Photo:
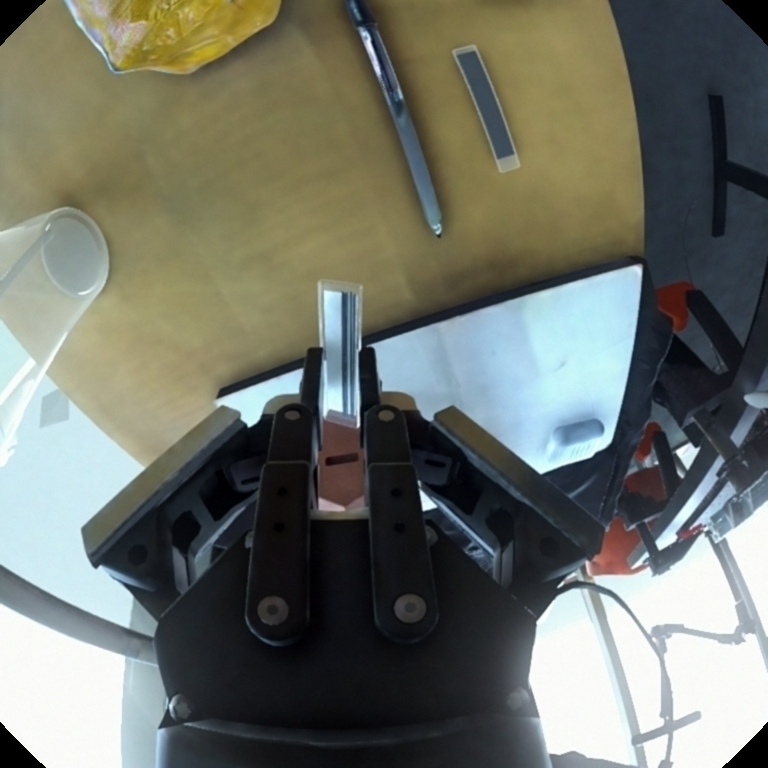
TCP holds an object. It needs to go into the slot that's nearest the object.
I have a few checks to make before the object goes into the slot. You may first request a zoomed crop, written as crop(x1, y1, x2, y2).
crop(230, 280, 480, 530)
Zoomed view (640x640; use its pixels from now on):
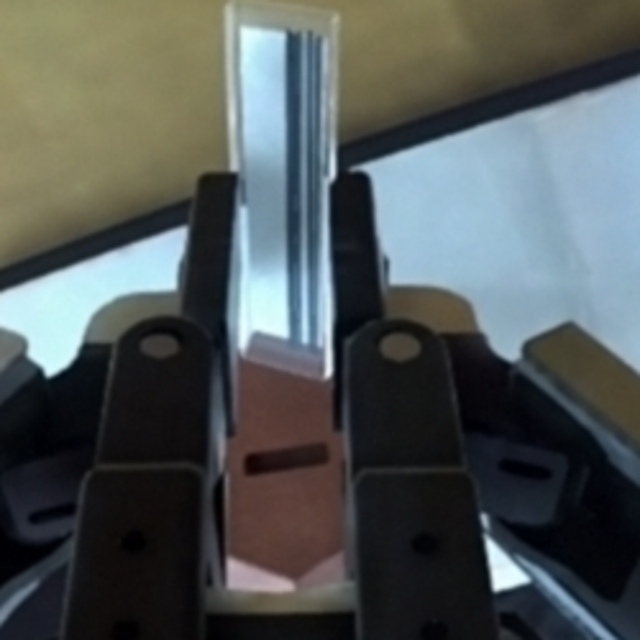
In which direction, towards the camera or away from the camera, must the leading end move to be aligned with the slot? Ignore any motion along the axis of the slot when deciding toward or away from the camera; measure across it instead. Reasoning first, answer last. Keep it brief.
Leading end at [286, 364], slot at [286, 459]
Gap along the axis ≈ 33.3 mm
Pushed straight in, it lands at [322, 470]
Its miss has a component of 22.5 px towards the camera
Scale that way ≈ 3.78 px/mm
Offset = 22.5 / 3.78 = 6.0 mm
So: away
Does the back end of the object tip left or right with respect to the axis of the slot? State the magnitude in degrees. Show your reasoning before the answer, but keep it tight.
Leading end at [286, 364]
50 mm back along its center line: [281, 114]
If it were straight, that would be at [212, 133]
The difference has a component of 71.8 px right
At about 6.85 px/mm, that's 71.8 / 6.85 = 10.5 mm
Its back end leans asin(10.5 / 50) = 12° that way, so its leading end points left
So: 12 deg right
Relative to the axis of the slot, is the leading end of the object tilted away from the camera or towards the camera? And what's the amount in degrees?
1 deg towards
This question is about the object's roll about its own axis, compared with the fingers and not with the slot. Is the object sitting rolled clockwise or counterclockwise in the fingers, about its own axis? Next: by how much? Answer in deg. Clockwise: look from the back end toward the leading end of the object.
23 deg clockwise
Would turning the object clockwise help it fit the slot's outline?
No.
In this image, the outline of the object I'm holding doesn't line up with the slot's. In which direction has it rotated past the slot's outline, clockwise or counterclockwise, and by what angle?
Clockwise, 24°.
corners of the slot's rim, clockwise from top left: [244, 454], [327, 441], [329, 463], [244, 477]
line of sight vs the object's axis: 47 deg
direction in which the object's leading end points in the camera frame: [-0.06, 0.80, 0.60]
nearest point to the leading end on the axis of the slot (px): [245, 353]
